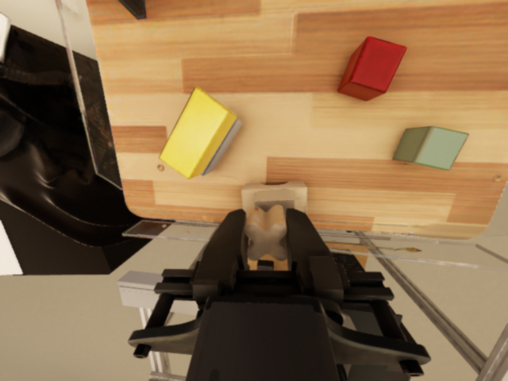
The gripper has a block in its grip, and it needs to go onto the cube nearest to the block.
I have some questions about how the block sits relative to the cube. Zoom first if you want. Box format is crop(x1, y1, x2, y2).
crop(200, 170, 310, 280)
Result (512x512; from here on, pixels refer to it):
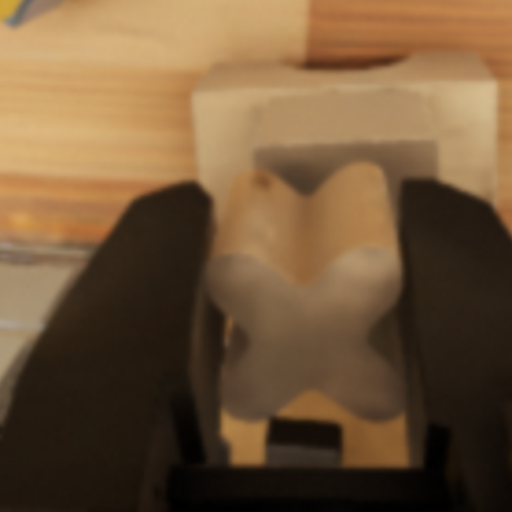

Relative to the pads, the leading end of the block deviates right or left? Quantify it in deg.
0 degrees

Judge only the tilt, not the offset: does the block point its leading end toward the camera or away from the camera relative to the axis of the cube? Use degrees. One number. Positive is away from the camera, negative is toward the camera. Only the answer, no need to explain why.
0

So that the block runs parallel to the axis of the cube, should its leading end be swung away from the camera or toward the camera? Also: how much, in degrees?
0 degrees

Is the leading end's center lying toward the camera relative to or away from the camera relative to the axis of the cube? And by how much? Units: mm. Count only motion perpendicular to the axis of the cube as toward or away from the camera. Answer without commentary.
1.7 mm toward
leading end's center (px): (310, 238)
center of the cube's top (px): (347, 224)
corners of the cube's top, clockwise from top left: (250, 144), (439, 136), (442, 301), (263, 304)
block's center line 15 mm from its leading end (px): (309, 286)
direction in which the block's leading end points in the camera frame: [0.09, -0.27, 0.96]
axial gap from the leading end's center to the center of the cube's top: 9.7 mm
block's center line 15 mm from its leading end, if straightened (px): (306, 286)
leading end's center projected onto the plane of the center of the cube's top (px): (312, 213)
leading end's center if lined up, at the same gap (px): (348, 250)
